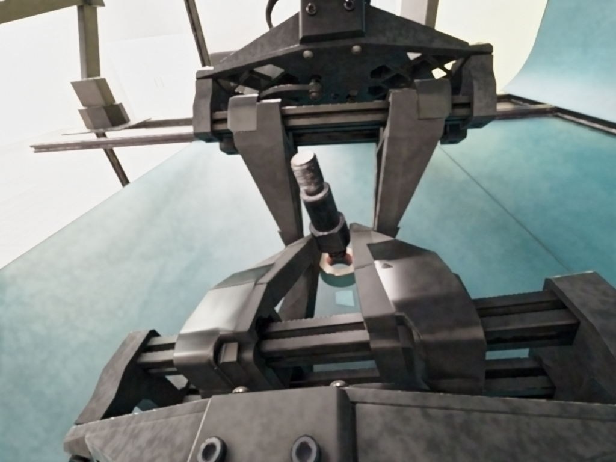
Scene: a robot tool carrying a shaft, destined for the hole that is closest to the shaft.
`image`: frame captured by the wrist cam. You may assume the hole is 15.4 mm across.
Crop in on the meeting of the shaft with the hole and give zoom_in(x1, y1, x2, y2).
zoom_in(280, 160, 400, 280)
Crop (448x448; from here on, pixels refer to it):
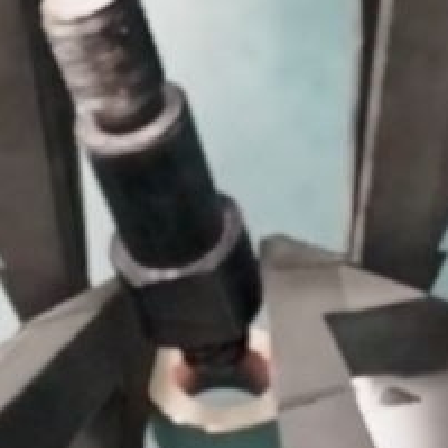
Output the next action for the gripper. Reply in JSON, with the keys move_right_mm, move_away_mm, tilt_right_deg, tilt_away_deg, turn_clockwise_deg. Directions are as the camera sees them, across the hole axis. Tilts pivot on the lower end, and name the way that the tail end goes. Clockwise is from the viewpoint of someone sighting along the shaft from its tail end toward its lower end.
{"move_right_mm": 1.0, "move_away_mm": -3.5, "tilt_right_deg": 12, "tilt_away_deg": 12, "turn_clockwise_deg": 0}
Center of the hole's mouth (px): [223, 373]
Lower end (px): [216, 348]
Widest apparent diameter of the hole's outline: 98 px
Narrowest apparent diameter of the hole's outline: 64 px
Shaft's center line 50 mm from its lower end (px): [125, 103]
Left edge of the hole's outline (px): [174, 374]
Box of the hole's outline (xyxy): [174, 343, 273, 407]
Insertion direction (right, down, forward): [0.09, 0.82, 0.56]
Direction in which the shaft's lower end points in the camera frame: [0.30, 0.67, 0.68]
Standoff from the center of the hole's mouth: 2.3 mm
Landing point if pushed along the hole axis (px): [216, 359]
